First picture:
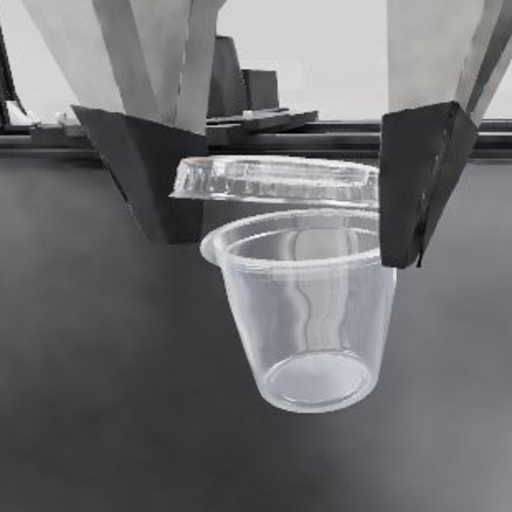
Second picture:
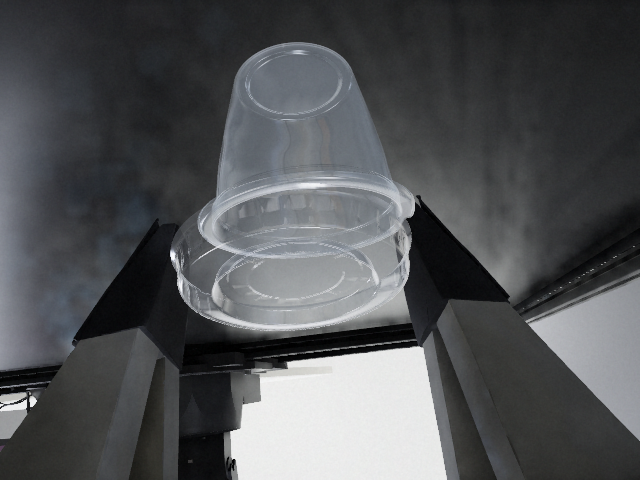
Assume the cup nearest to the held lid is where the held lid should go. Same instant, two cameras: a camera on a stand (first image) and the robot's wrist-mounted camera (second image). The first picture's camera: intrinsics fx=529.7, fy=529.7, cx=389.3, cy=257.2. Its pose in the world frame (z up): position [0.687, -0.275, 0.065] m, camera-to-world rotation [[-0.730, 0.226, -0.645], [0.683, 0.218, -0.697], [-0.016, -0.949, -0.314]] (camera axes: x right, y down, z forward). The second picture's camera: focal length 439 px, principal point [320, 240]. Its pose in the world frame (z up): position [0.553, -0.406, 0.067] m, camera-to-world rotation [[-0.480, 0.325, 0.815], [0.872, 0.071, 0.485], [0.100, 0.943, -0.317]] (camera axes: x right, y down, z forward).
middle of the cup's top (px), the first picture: [309, 231]
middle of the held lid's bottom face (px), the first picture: [292, 203]
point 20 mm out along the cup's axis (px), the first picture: [303, 133]
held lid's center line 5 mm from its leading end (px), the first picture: [292, 178]
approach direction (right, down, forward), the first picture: [0.02, 0.95, 0.31]
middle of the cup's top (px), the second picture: [308, 228]
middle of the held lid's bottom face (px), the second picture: [293, 257]
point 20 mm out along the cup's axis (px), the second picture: [318, 326]
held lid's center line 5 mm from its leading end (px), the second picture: [295, 280]
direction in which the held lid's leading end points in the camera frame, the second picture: [-0.10, -0.84, 0.53]
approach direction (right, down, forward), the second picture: [-0.10, -0.94, 0.32]
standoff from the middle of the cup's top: 5.9 mm
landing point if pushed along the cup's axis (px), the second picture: [291, 230]
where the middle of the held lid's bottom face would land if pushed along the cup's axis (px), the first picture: [294, 230]
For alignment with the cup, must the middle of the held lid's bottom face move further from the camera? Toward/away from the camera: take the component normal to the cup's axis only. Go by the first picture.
no
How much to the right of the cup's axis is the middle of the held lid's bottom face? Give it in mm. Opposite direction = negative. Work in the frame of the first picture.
-3.2
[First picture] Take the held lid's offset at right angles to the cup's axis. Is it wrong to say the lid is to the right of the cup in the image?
Yes
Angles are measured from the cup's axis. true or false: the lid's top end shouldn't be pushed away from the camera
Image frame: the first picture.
true
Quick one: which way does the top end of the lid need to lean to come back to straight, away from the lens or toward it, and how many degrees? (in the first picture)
Toward the lens, 12°
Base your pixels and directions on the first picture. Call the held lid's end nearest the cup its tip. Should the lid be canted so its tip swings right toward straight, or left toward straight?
Right
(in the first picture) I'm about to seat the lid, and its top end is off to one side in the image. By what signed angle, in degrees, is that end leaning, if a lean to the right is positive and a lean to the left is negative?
6°
